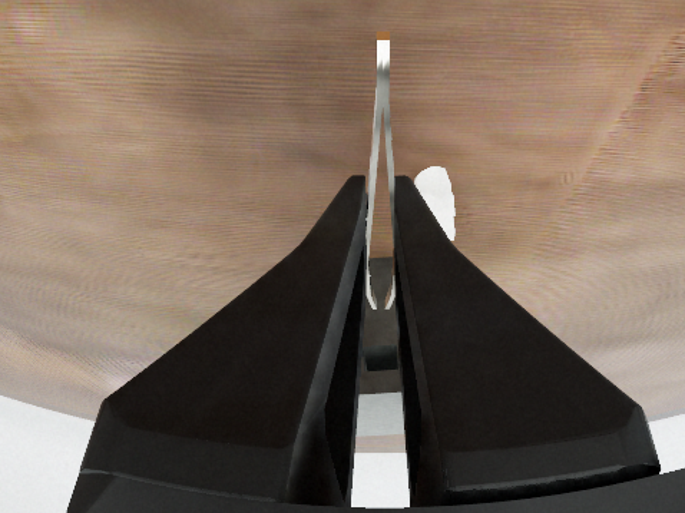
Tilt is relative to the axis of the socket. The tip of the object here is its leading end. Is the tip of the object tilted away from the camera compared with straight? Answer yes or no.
yes
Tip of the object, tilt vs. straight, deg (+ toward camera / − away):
-2°
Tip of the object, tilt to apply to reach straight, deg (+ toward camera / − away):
2°
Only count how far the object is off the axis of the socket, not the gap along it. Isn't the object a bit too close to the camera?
Yes
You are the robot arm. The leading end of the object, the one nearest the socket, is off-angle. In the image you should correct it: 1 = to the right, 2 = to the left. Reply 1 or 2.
1
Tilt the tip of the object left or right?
Right
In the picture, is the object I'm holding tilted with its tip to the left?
Yes
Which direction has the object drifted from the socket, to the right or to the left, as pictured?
It has drifted to the right.
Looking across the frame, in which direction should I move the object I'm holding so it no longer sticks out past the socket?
To the left.
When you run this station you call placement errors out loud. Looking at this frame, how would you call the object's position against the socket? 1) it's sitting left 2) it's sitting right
2
